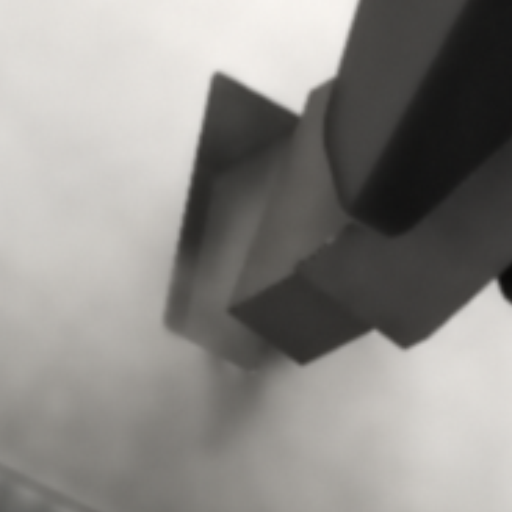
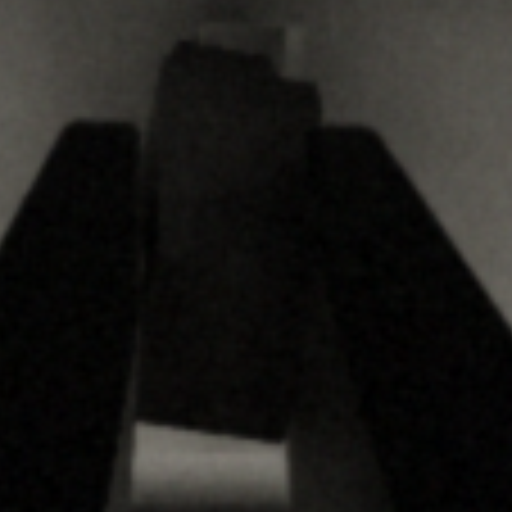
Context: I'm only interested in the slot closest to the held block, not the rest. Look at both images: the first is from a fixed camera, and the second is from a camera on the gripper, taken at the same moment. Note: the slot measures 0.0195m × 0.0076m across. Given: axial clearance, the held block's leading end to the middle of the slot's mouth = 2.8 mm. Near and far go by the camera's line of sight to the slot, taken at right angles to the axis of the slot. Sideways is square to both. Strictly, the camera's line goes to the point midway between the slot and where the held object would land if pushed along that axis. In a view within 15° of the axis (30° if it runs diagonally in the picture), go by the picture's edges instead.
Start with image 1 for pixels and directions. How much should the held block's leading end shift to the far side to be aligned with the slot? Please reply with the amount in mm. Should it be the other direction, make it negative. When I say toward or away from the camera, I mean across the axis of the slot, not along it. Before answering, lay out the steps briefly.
Image 1: leading end at (306, 226), slot at (235, 220)
Image 2: leading end at (195, 174), slot at (244, 157)
Let g be the gap along the axis, d the offset away from image 1's camera, and s the offset downward in image 1
s ≈ 2.6 mm
In image 1 it looks 3.8 mm out along the axis: 0.67 g + 0.74 d = 3.8
In image 2 it looks -3.6 mm across the axis (right is positive): -0.84 d - 0.55 s = -3.6
Solving: g = 2.8 mm, d = 2.6 mm
Final answer: -2.6
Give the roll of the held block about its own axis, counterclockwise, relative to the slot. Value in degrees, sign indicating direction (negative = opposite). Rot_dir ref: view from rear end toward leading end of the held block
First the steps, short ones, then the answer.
Across its leading end, its midline runs from (268, 198) to (344, 254)
Matched to the slot, that would run from (266, 205) to (346, 248)
So it's rolled about 9° clockwise
Final answer: -9
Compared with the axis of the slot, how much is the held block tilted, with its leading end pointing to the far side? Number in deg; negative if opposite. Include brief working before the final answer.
Leading end at (306, 226)
10 mm back along its center line: (401, 175)
If it were straight, that would be at (401, 173)
The difference has a component of 1.2 px to the near side
At about 11.44 px/mm, that's 1.2 / 11.44 = 0.1 mm
Its rear end leans asin(0.1 / 10) = 1° that way, so its leading end points to the far side
Final answer: 1
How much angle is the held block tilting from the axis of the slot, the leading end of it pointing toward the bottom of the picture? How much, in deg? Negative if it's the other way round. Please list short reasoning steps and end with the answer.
Leading end at (306, 226)
10 mm back along its center line: (401, 175)
If it were straight, that would be at (401, 173)
The difference has a component of 1.6 px toward the bottom of the picture
At about 15.96 px/mm, that's 1.6 / 15.96 = 0.1 mm
Its rear end leans asin(0.1 / 10) = 1° that way, so its leading end points toward the top of the picture
Final answer: -1
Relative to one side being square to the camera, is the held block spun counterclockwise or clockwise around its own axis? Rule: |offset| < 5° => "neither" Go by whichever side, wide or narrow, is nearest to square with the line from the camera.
counterclockwise
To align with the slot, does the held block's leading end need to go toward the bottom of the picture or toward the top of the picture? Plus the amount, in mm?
2.6 mm up
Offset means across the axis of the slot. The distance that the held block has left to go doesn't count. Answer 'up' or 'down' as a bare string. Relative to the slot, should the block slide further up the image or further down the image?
up
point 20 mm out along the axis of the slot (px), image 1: (426, 111)
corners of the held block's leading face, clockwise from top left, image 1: (310, 89), (385, 145), (303, 367), (225, 310)
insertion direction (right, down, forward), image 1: [-0.60, 0.30, 0.74]
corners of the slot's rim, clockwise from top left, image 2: (198, 22), (307, 26), (286, 282), (184, 280)
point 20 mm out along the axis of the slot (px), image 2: (274, 283)
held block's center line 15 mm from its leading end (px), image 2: (208, 266)
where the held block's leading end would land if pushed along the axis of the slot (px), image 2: (193, 159)
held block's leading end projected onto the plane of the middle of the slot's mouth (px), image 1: (281, 241)
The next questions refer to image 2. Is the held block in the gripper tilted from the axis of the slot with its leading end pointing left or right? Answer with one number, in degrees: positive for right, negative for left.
0
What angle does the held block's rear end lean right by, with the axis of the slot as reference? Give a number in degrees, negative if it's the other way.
0
